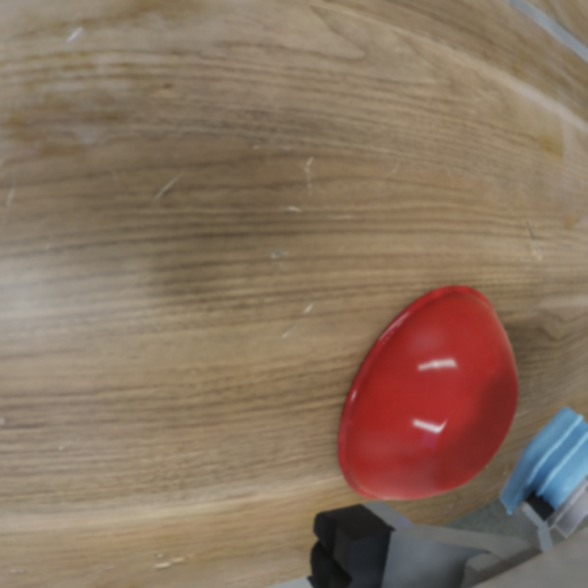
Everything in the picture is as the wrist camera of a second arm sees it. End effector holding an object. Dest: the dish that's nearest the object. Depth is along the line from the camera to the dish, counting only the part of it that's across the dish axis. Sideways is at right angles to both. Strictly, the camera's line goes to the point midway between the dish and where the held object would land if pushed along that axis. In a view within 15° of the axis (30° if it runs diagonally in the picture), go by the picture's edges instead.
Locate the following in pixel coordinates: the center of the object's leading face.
(531, 452)
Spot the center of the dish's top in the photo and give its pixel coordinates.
(480, 431)
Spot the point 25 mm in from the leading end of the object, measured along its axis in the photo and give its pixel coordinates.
(558, 481)
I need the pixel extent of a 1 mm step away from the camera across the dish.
0.7
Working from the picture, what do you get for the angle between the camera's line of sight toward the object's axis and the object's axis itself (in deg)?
80.7
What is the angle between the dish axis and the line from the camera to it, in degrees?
62.1
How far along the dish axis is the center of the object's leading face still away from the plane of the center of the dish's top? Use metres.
0.0419 m
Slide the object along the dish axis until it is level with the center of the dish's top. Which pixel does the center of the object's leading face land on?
(482, 420)
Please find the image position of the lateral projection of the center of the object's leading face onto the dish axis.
(527, 464)
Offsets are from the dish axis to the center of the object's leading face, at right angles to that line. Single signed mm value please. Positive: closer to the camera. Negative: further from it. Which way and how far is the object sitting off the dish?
4.8
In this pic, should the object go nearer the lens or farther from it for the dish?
Farther
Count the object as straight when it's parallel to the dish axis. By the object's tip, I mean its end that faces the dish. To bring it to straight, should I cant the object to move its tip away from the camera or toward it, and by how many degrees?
Tip away from the camera, 11.4°
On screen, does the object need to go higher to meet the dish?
No
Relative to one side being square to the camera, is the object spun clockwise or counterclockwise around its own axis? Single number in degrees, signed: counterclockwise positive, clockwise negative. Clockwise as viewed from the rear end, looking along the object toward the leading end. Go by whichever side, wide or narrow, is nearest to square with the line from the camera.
-35.5
